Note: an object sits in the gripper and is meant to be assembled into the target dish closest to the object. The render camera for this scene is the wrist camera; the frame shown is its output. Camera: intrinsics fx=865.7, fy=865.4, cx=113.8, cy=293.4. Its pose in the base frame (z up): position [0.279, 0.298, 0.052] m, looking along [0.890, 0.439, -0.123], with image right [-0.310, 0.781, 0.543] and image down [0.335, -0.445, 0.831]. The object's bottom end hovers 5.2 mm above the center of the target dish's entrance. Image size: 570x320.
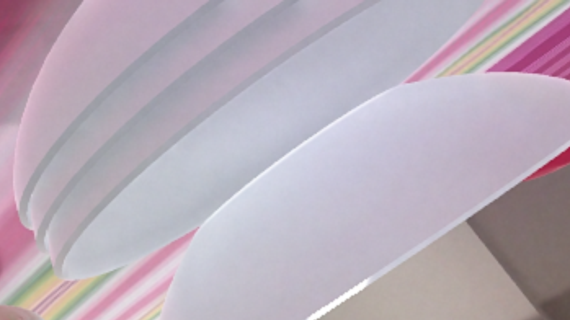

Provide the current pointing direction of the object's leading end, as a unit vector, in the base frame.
[-0.01, -0.02, -1.00]
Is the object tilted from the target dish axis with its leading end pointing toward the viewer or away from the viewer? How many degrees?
toward, 1°
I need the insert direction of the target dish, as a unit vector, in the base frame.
[0.00, 0.00, -1.00]
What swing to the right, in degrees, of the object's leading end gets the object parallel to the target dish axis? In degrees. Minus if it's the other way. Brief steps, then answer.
Leading end at x=297, y=165
10 mm back along its center line: x=335, y=217
If it were straight, that would be at x=334, y=217
The difference has a component of 0.9 px to the right
At about 6.66 px/mm, that's 0.9 / 6.66 = 0.1 mm
Its rear end leans asin(0.1 / 10) = 1° that way, so its leading end points to the left
So: 1
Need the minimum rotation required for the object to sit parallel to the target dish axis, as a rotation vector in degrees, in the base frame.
[1, 0, 0]
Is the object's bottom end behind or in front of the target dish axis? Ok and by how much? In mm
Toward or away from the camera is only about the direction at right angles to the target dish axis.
behind, 4.3 mm
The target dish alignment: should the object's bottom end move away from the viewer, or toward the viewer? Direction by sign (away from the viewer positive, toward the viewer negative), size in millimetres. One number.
-4.3
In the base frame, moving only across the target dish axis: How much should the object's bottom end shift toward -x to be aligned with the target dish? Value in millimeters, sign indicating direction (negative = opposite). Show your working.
Move to the right ≈ -0.8 mm, along [-0.65, 0.76, 0.00]
Move away from the viewer ≈ -4.3 mm, along [0.76, 0.65, 0.00]
x: -0.8 × -0.65 + -4.3 × 0.76 = -2.7 mm
So: 2.7
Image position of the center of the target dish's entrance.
x=272, y=138
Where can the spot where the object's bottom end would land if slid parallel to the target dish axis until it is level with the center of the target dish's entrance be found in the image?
x=279, y=138
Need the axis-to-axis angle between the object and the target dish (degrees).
1°
